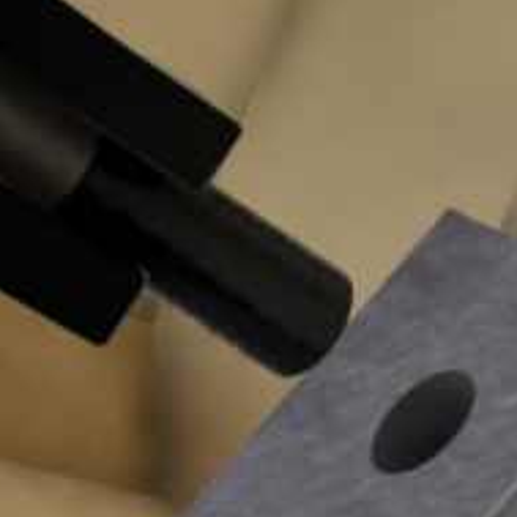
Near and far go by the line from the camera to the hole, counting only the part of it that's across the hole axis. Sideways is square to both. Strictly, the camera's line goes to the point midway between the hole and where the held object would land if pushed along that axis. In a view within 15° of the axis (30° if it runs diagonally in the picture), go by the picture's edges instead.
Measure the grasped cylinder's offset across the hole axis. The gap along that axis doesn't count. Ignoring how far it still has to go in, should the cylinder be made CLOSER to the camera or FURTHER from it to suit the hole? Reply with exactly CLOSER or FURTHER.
CLOSER
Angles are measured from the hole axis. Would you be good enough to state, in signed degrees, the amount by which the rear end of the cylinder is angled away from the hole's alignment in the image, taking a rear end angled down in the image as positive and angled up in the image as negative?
+10°
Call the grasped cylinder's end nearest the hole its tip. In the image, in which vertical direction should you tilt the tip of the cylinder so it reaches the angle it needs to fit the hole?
Down
